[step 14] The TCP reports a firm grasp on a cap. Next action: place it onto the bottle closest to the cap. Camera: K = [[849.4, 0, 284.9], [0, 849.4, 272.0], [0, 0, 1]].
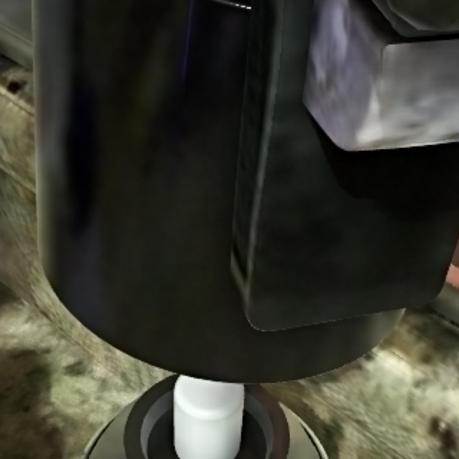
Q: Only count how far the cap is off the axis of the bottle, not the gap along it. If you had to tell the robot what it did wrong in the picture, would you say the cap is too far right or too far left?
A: I'd say it's too far right.

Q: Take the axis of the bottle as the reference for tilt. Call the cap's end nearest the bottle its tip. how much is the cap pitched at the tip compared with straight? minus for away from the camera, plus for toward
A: +2°

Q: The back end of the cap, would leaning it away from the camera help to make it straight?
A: No

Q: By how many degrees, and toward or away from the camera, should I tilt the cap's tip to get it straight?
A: 2 degrees, away from the camera.

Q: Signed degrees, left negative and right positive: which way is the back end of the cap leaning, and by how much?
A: +5°

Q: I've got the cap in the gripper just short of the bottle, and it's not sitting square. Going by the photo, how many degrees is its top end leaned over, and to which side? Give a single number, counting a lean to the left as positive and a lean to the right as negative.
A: -5°

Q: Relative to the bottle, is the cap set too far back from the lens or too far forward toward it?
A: Too far forward toward the lens, 1.8 mm.
